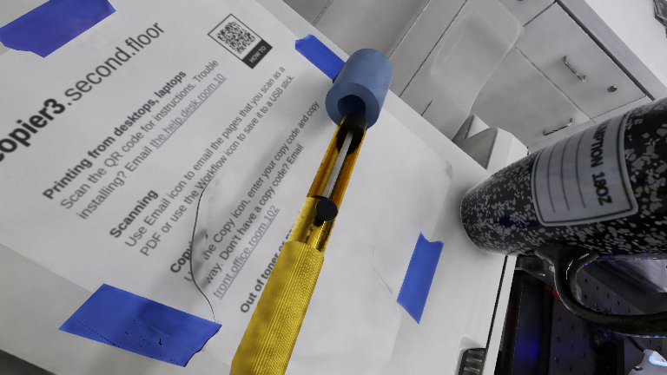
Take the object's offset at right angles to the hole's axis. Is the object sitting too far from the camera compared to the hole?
Yes

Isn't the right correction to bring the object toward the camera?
Yes

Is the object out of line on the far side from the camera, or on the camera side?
On the far side from the camera, 4.3 mm.

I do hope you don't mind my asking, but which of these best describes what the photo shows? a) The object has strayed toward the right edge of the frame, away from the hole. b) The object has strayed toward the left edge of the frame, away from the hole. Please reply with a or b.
a

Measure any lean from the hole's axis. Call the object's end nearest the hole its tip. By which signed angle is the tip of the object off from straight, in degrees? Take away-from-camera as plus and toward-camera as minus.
-6.1°

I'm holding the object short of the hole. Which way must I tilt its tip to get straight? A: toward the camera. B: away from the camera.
B

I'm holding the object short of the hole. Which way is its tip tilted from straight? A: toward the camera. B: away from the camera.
A
